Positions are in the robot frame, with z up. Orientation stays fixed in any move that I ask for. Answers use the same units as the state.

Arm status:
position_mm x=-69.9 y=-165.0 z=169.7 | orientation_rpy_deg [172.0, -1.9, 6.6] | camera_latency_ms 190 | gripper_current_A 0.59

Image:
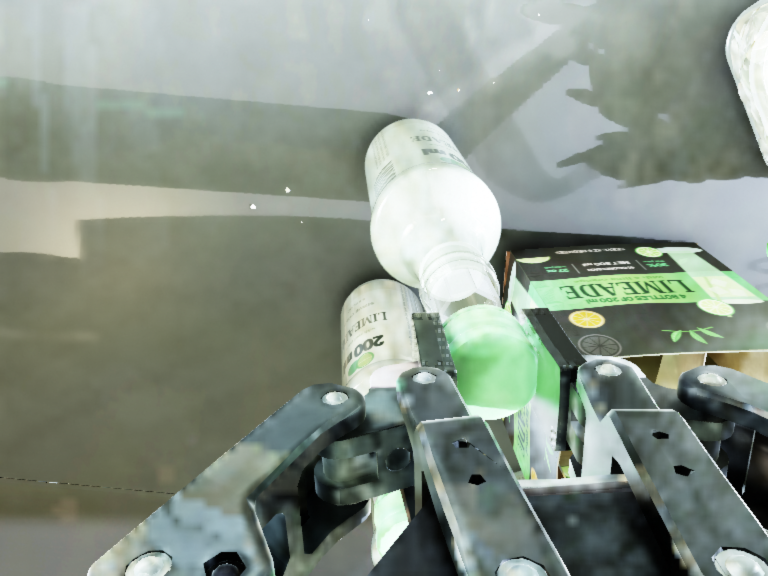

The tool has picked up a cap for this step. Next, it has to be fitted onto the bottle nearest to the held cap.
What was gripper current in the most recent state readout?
0.59 A
